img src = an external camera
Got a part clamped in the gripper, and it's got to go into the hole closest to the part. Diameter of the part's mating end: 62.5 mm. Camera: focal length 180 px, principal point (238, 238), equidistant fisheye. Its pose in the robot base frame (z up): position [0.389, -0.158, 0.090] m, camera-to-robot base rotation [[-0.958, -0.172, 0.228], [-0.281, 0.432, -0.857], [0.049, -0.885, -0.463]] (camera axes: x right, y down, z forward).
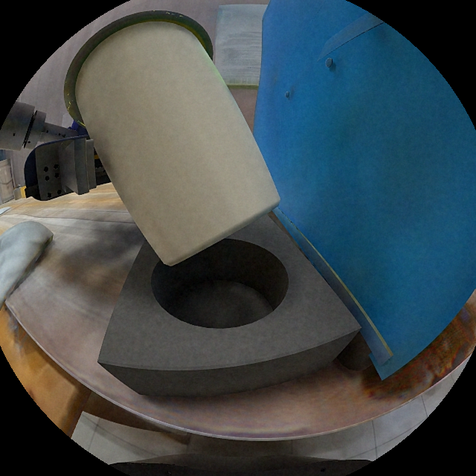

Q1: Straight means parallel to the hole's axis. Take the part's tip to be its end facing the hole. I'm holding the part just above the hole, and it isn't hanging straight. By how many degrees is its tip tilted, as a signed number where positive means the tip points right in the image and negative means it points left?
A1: 30°
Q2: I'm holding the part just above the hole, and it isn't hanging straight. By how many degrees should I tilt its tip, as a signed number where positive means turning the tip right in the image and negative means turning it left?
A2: -30°
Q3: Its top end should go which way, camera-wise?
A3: Toward the camera.
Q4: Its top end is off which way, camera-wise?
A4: Away from the camera.
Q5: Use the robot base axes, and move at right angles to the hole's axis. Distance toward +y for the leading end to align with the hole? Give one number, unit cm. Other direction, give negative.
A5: 0.26
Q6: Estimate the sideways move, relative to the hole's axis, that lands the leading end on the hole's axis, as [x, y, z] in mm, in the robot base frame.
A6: [1.1, 2.6, 0.0]
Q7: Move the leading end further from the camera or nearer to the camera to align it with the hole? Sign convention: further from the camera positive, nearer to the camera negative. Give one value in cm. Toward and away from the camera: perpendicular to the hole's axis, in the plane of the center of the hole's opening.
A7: -0.21
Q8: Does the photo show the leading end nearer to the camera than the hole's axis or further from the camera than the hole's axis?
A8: Further
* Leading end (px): (224, 234)
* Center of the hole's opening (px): (219, 270)
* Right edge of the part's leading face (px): (278, 204)
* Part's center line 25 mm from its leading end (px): (196, 183)
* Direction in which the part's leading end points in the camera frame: [0.48, 0.87, 0.09]
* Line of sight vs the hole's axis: 52°
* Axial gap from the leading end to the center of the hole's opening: 1.72 cm
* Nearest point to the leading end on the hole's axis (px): (219, 236)
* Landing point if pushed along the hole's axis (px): (223, 267)
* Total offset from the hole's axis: 0.28 cm
